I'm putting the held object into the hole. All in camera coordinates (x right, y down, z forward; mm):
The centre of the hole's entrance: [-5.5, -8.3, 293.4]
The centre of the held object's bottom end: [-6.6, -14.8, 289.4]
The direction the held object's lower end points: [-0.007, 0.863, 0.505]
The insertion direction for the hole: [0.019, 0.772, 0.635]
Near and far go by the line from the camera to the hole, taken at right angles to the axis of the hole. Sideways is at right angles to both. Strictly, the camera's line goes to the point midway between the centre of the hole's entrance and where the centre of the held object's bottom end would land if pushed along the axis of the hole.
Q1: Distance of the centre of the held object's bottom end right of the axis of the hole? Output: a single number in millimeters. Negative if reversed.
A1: -1
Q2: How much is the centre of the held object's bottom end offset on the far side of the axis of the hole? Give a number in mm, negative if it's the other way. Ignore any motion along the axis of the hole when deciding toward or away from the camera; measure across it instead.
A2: 1
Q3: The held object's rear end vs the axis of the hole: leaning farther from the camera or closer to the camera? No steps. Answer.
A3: farther
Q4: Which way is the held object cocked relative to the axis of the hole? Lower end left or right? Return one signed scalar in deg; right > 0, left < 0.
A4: -2
